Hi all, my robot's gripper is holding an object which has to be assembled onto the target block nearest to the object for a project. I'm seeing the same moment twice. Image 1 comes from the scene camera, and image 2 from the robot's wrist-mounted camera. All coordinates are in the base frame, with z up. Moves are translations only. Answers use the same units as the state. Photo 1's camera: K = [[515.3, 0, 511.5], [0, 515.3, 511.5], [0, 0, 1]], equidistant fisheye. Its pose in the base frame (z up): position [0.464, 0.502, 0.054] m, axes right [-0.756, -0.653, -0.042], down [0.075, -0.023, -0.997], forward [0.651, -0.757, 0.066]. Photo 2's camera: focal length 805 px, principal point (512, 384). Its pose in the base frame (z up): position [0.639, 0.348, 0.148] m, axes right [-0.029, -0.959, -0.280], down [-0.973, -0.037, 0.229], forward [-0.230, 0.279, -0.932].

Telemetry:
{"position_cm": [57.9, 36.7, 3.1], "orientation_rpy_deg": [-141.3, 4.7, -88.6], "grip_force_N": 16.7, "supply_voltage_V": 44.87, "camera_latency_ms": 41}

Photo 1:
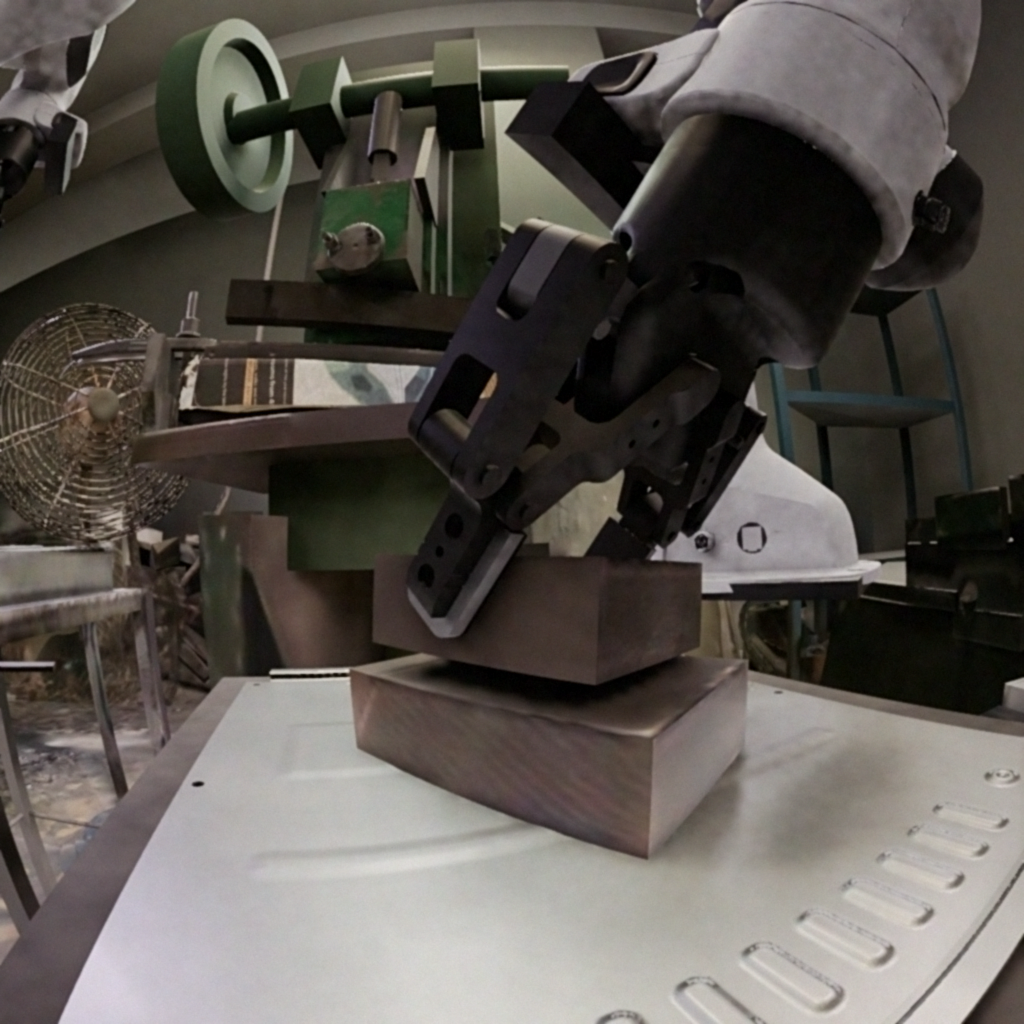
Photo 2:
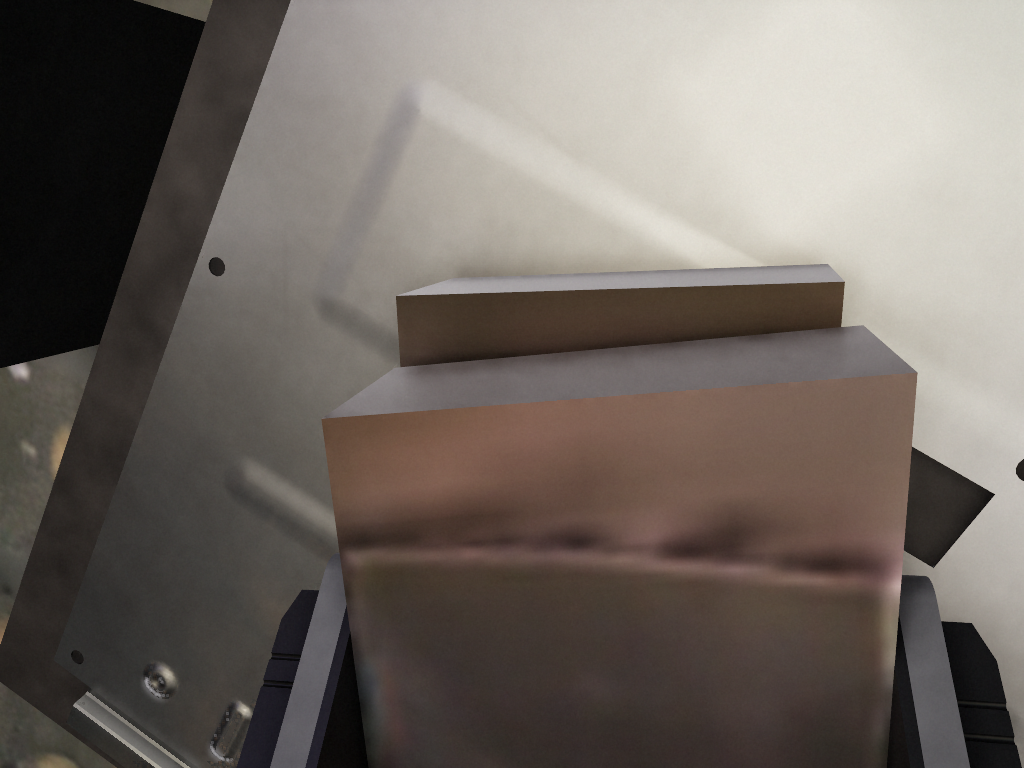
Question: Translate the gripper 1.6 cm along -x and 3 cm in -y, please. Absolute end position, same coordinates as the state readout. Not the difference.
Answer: [56.3, 33.7, 3.1]
